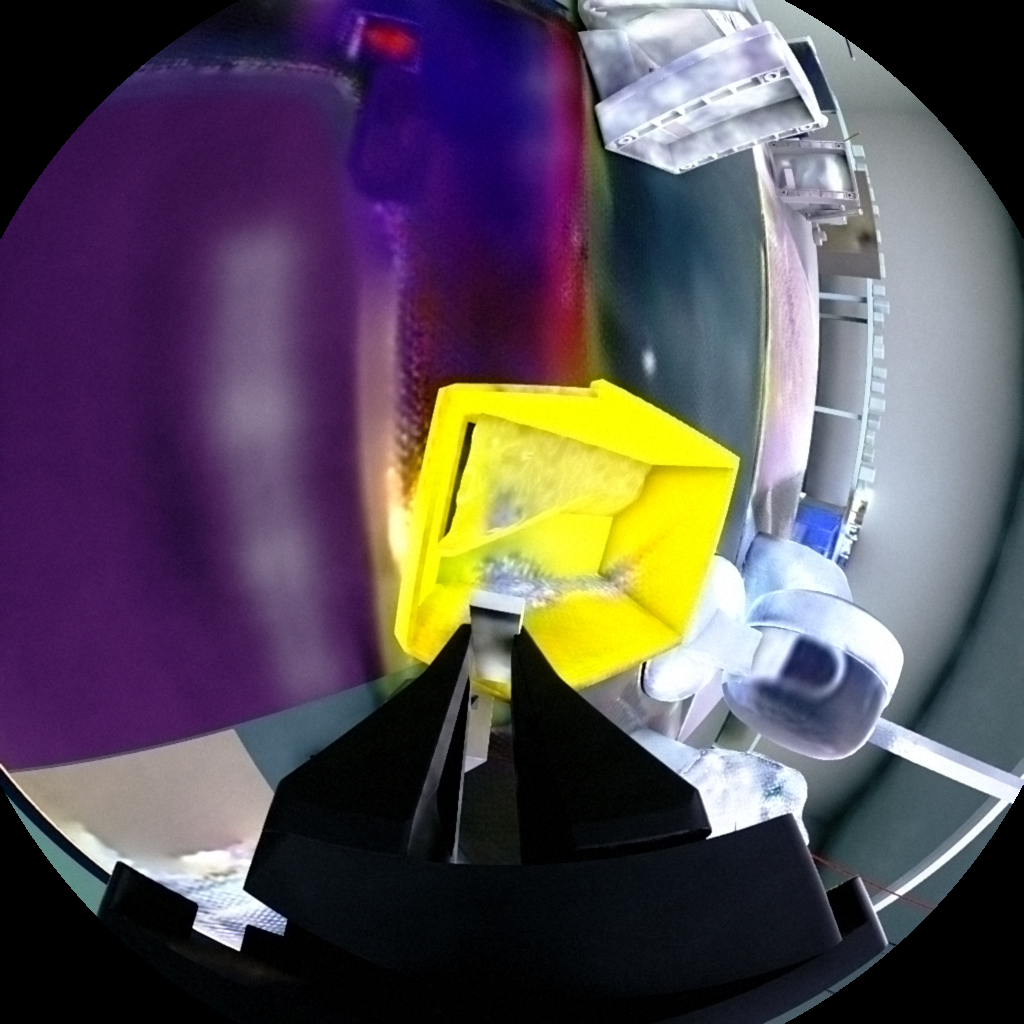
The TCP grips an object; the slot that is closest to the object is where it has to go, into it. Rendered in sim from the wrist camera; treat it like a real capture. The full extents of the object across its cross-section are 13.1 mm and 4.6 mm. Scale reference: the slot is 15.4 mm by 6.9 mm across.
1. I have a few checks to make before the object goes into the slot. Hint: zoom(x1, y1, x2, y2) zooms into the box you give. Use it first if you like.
zoom(390, 560, 600, 770)
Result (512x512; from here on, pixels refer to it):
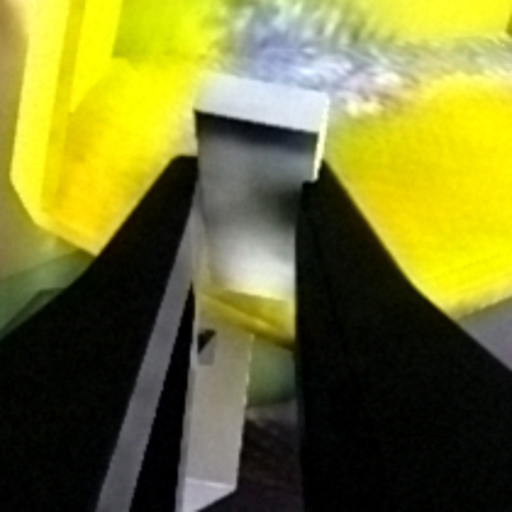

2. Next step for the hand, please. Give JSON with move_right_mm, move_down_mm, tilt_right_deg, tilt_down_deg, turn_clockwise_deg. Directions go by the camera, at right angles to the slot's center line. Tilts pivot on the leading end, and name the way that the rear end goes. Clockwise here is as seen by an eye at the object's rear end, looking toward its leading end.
{"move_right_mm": -6.9, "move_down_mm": 1.7, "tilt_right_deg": 15, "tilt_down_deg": -3, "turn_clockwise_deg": -5}

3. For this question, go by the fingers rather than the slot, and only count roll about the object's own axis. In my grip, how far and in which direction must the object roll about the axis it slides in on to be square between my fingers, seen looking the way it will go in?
10° counterclockwise
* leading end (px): [255, 280]
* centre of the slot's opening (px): [171, 339]
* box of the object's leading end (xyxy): [209, 258, 302, 302]
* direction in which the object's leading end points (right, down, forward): [-0.05, 0.67, 0.74]
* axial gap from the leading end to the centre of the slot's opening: 28.0 mm
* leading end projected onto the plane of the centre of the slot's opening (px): [211, 335]
